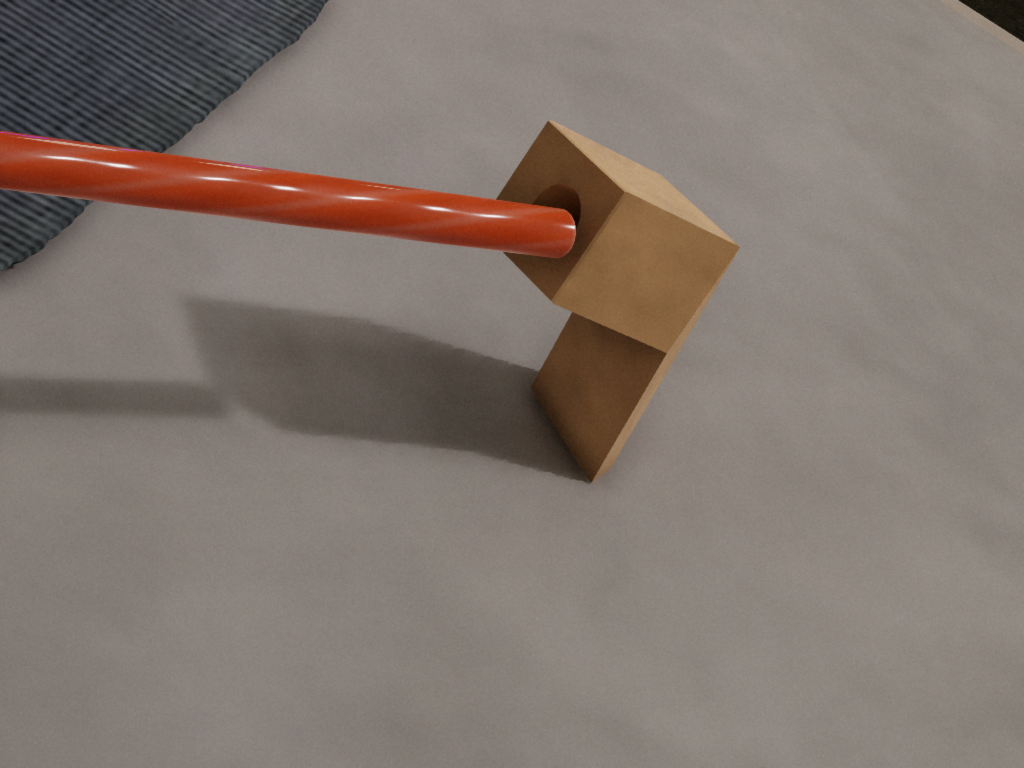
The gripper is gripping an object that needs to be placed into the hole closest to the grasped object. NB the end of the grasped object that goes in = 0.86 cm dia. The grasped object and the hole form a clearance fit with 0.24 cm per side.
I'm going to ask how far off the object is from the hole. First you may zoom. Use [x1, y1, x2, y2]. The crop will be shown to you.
[420, 130, 710, 420]
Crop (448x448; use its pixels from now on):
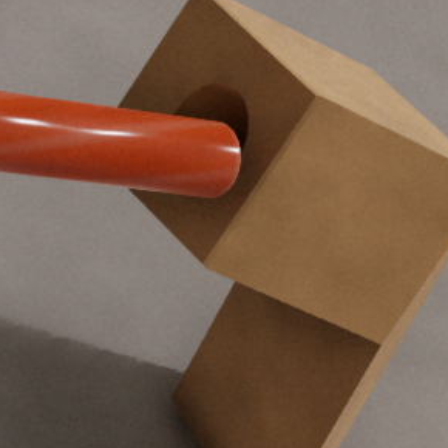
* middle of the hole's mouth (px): (204, 138)
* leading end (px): (217, 160)
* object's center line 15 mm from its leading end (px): (113, 146)
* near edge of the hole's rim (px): (240, 155)
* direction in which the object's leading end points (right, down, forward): [0.78, 0.07, 0.63]

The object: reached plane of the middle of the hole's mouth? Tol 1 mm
no
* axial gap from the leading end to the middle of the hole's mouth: 5.4 mm
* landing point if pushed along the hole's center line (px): (249, 175)

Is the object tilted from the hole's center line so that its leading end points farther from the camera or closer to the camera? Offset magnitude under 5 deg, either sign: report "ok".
ok

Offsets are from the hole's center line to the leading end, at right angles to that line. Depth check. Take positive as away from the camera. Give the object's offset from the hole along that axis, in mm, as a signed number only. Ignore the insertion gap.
-9.5

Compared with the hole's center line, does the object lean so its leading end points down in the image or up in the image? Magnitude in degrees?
13 deg up

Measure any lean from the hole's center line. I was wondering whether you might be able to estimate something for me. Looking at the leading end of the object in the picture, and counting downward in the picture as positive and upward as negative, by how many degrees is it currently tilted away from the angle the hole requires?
-13°
